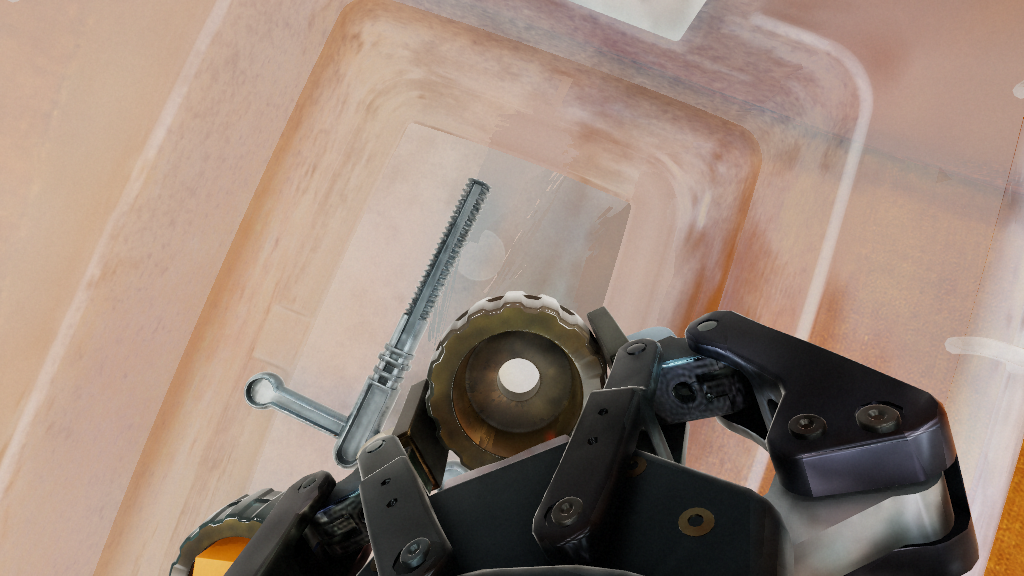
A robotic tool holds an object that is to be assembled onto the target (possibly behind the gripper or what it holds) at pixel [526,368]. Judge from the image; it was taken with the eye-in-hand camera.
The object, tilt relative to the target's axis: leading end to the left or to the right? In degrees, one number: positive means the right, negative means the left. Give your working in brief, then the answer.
Leading end at (519, 372)
30 mm back along its center line: (517, 394)
If it were straight, that would be at (516, 385)
The difference has a component of 1.2 px to the right
At about 3.19 px/mm, that's 1.2 / 3.19 = 0.4 mm
Its tail end leans asin(0.4 / 30) = 1° that way, so its leading end points to the left
Answer: -1

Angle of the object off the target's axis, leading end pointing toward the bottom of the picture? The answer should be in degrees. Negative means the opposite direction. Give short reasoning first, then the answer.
Leading end at (519, 372)
30 mm back along its center line: (517, 394)
If it were straight, that would be at (516, 385)
The difference has a component of 8.1 px toward the bottom of the picture
At about 3.21 px/mm, that's 8.1 / 3.21 = 2.5 mm
Its tail end leans asin(2.5 / 30) = 5° that way, so its leading end points toward the top of the picture
Answer: -5

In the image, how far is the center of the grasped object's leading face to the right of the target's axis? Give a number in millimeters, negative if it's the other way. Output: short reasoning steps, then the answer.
Leading end at (519, 372), target at (526, 368)
Gap along the axis ≈ 9.1 mm
Pushed straight on, it lands at (520, 368)
Its miss has a component of 6.4 px to the left
Scale that way ≈ 2.54 px/mm
Offset = 6.4 / 2.54 = 2.5 mm
Answer: -2.5
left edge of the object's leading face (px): (438, 371)
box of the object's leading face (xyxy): [438, 290, 600, 451]
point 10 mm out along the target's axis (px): (525, 372)
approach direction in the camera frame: [0.05, 0.03, 1.00]
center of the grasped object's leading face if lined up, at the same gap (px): (526, 371)
